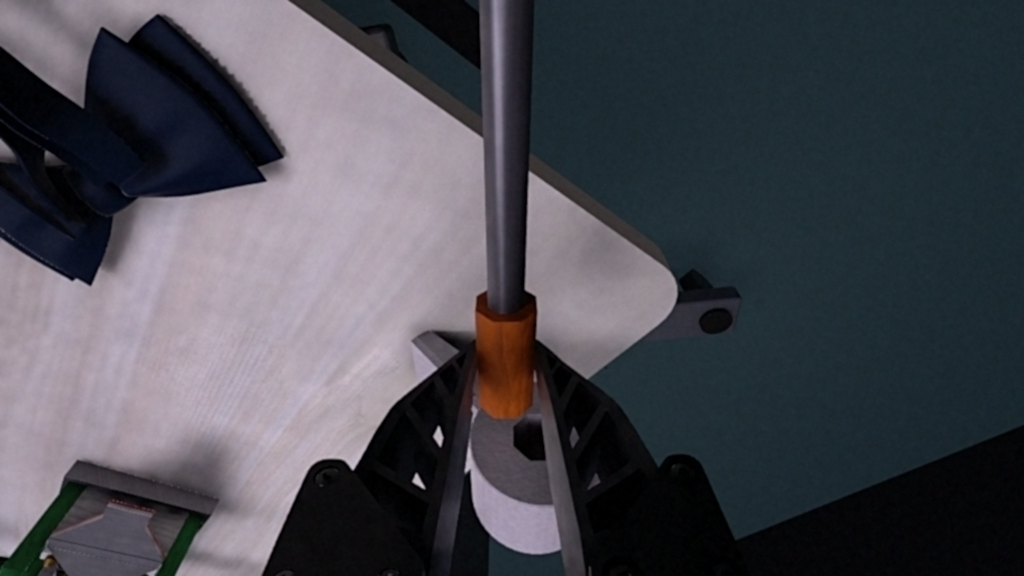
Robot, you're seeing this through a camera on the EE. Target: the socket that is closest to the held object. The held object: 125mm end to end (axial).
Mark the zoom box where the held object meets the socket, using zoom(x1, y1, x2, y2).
zoom(300, 200, 660, 560)
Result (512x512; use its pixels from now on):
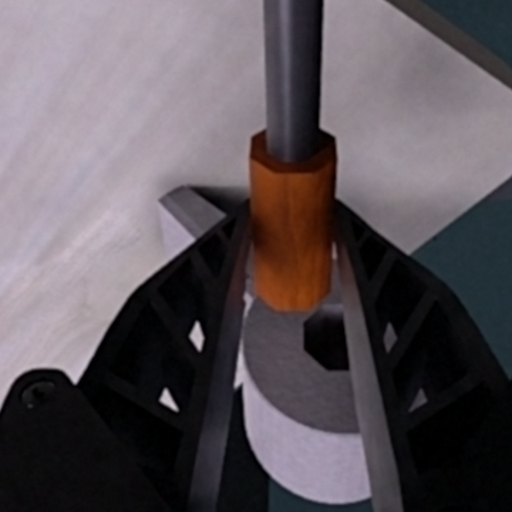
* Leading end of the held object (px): (292, 281)
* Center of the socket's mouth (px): (340, 336)
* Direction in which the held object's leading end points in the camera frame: [-0.01, 0.82, 0.58]
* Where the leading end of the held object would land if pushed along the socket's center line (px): (291, 347)
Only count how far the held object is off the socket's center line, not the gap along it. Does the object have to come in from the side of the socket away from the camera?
No
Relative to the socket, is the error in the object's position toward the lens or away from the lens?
Toward the lens
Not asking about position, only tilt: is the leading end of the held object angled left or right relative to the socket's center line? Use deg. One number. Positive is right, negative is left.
1
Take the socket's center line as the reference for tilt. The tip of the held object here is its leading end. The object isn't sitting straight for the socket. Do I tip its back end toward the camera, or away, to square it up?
Toward
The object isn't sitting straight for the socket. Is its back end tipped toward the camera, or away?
Away
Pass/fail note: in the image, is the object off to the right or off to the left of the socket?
Off to the left
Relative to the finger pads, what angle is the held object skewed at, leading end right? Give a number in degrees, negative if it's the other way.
0
